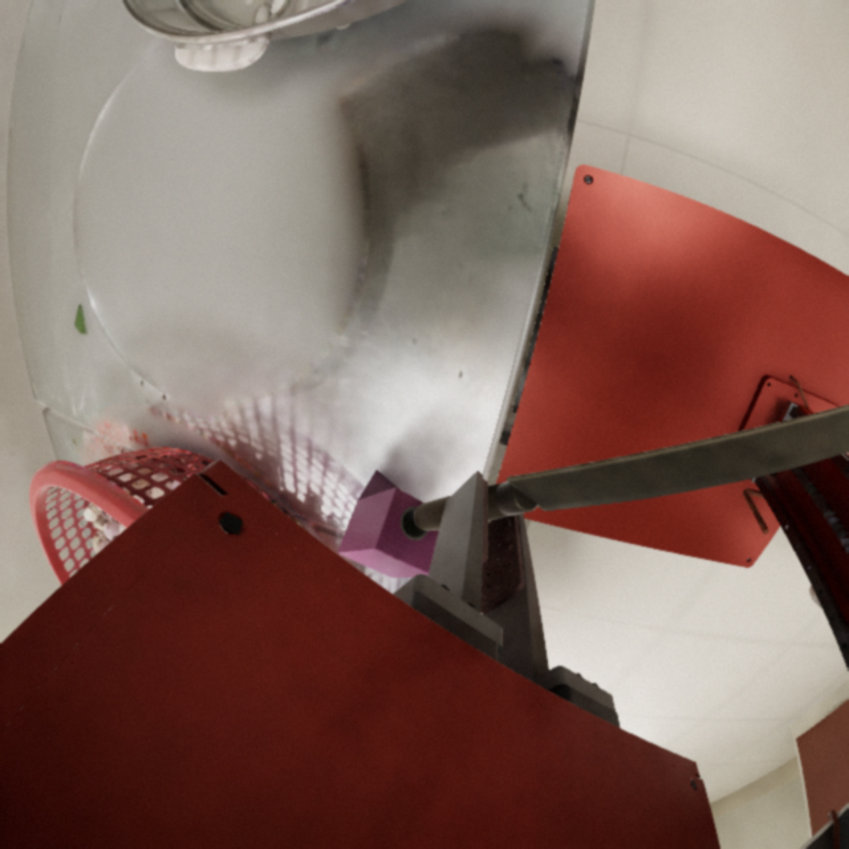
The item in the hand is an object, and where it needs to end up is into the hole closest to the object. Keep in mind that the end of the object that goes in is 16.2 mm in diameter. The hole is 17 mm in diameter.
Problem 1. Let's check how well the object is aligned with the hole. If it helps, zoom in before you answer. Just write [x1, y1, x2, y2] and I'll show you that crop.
[340, 440, 480, 580]
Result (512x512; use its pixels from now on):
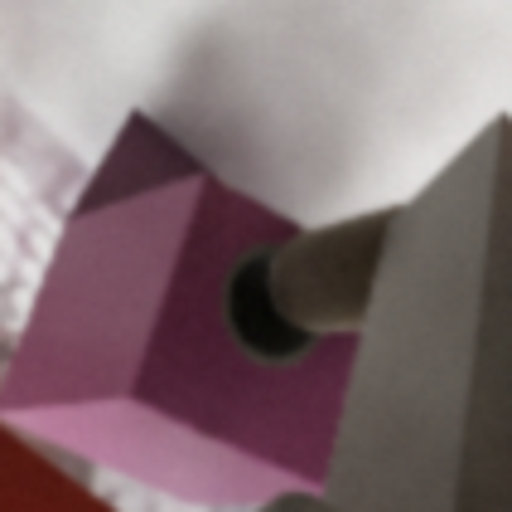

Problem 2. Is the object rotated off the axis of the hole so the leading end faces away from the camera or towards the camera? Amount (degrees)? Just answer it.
11 degrees away

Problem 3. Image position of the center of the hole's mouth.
[274, 305]

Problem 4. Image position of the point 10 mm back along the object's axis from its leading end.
[336, 277]

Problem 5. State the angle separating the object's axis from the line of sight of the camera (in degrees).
24

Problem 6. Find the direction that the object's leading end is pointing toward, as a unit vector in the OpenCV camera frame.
[-0.40, 0.28, 0.87]

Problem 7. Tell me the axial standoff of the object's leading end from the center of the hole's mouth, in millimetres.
9.8

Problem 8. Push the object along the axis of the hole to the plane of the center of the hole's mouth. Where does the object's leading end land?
[275, 290]
